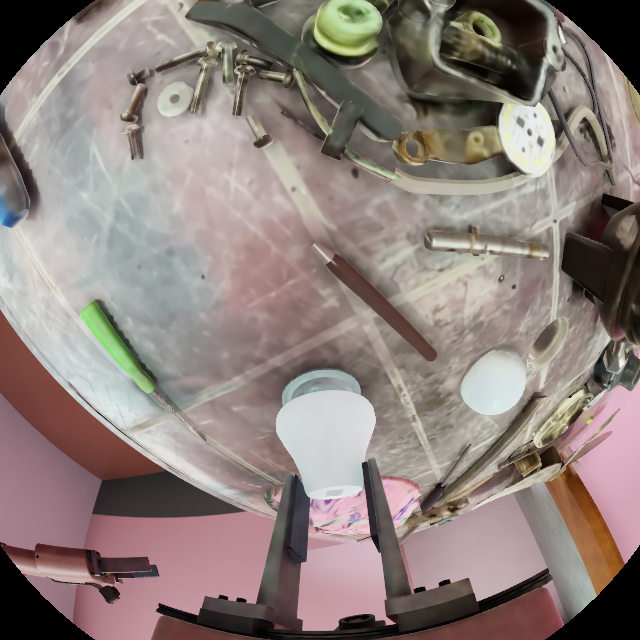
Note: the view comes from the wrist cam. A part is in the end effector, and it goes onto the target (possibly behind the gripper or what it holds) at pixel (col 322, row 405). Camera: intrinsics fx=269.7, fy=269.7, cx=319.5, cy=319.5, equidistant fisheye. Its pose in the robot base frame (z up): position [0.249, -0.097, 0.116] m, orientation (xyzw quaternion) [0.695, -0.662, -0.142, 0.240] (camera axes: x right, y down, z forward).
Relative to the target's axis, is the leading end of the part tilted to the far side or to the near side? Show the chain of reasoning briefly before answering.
Leading end at (325, 417)
30 mm back along its center line: (331, 463)
If it were straight, that would be at (332, 460)
The difference has a component of 3.2 px to the far side
At about 0.83 px/mm, that's 3.2 / 0.83 = 3.9 mm
Its back end leans asin(3.9 / 30) = 7° that way, so its leading end points to the near side
Answer: near side

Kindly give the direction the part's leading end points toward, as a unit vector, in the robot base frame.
[0.13, -0.01, -0.99]

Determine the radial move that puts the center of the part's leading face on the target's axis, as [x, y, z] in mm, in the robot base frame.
[0.0, 0.0, 0.0]

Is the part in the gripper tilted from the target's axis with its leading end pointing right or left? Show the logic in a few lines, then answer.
Leading end at (325, 417)
30 mm back along its center line: (331, 463)
If it were straight, that would be at (332, 460)
The difference has a component of 2.1 px left
At about 1.89 px/mm, that's 2.1 / 1.89 = 1.1 mm
Its back end leans asin(1.1 / 30) = 2° that way, so its leading end points right
Answer: right

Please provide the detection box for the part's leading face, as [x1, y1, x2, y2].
[276, 389, 372, 438]

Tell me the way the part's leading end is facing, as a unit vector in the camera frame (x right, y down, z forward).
[-0.10, -0.63, 0.77]

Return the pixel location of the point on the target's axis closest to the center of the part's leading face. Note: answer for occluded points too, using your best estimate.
(325, 417)

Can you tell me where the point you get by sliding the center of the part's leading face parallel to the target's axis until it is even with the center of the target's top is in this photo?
(323, 405)

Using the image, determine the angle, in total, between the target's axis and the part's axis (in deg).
8
